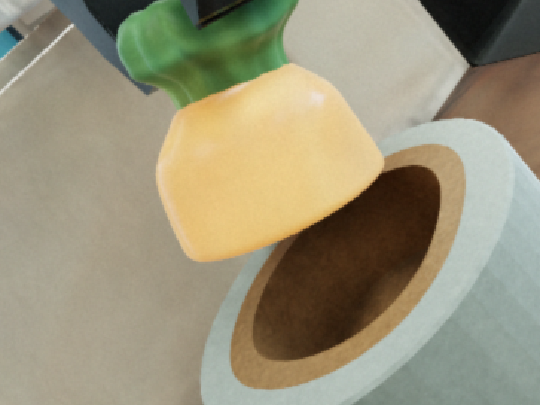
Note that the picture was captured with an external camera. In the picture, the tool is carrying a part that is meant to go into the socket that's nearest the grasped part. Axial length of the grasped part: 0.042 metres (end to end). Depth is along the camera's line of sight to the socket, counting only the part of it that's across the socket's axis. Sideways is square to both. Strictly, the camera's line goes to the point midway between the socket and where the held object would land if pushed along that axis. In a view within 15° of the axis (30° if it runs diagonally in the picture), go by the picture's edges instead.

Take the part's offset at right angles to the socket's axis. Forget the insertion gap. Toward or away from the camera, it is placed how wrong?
Too far away from the camera
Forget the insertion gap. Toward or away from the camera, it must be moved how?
Toward the camera
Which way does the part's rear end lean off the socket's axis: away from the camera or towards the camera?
away
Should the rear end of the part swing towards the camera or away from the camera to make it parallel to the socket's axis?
towards
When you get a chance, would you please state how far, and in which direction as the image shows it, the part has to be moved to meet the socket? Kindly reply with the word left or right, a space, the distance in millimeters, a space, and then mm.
right 1.0 mm
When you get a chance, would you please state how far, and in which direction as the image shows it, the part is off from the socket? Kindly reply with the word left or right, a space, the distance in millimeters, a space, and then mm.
left 1.0 mm
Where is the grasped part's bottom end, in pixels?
(290, 209)
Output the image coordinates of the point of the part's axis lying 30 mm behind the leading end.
(217, 57)
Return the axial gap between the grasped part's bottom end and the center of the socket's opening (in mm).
8.3 mm
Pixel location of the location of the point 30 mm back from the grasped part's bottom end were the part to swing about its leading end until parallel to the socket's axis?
(172, 91)
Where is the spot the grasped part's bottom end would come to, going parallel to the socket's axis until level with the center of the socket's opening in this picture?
(320, 239)
